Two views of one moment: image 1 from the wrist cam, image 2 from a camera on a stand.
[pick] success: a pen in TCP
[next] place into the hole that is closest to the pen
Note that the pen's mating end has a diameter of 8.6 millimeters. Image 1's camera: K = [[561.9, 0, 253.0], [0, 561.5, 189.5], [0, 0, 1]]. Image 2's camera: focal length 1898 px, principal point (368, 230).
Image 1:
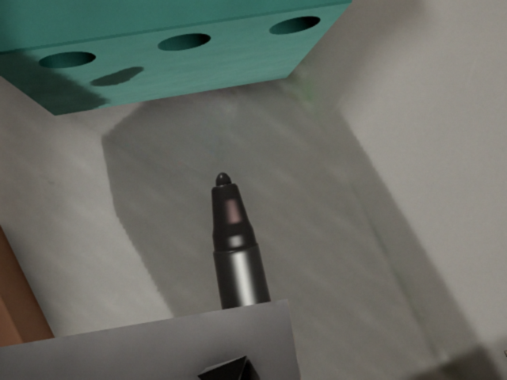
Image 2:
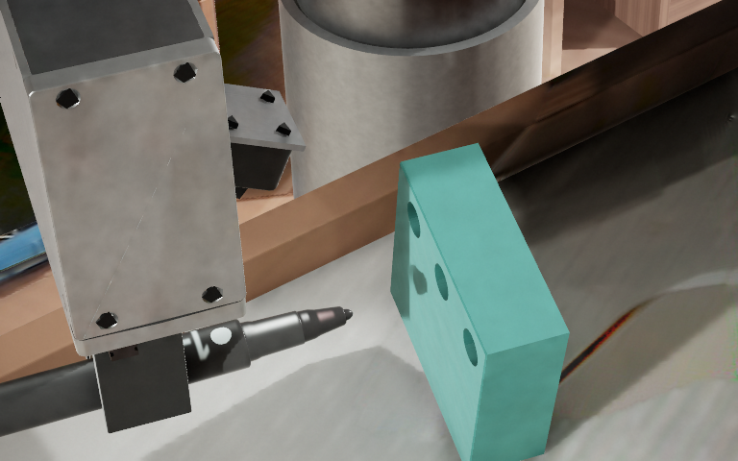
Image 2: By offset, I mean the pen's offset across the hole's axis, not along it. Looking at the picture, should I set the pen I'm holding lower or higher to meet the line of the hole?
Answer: higher

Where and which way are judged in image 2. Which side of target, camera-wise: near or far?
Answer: Near.

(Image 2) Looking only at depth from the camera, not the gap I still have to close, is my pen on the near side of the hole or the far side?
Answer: It's on the near side.

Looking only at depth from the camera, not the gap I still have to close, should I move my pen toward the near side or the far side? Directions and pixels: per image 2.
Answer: Toward the far side.

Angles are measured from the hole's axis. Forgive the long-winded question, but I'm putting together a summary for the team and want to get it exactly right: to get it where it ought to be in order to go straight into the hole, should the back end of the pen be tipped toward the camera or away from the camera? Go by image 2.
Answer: Toward

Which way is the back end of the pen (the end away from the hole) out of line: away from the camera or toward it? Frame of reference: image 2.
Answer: Away from the camera

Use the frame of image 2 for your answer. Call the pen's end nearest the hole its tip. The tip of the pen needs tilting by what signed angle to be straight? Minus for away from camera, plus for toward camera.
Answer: -1.6°
